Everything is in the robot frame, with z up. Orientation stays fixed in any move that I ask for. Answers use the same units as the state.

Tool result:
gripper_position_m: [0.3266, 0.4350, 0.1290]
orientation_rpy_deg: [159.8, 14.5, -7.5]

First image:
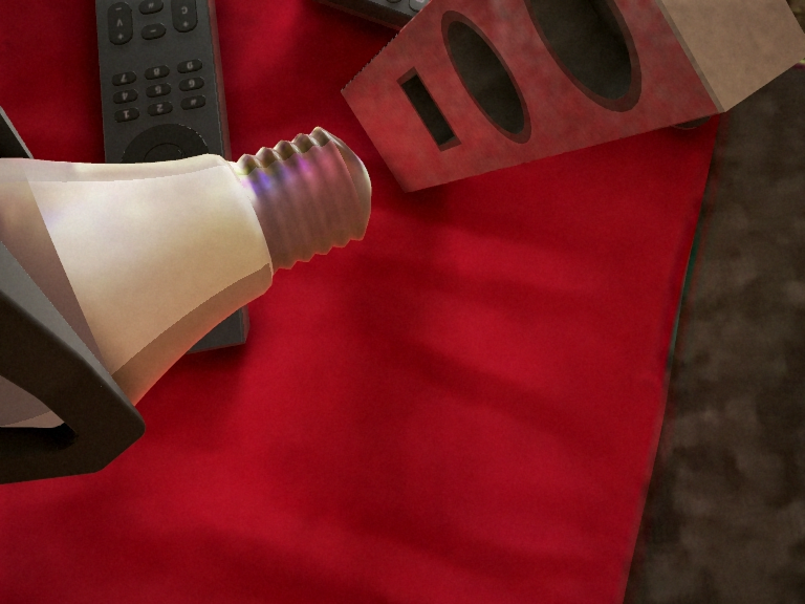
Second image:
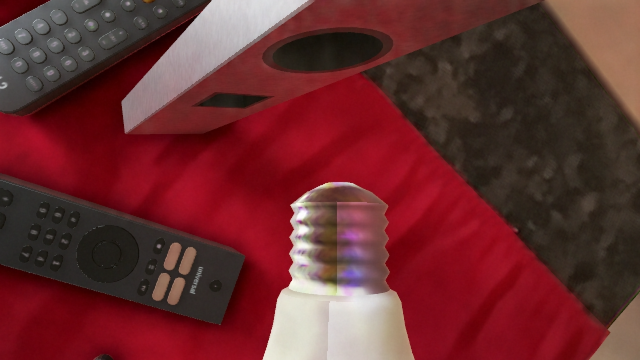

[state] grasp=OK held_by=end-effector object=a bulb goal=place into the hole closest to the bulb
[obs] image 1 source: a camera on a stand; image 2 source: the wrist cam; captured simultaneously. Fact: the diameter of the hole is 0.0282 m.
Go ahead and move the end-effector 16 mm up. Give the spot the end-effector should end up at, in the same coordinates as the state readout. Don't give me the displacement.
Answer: [0.3266, 0.4350, 0.1450]

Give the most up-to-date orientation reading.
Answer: [159.8, 14.5, -7.5]
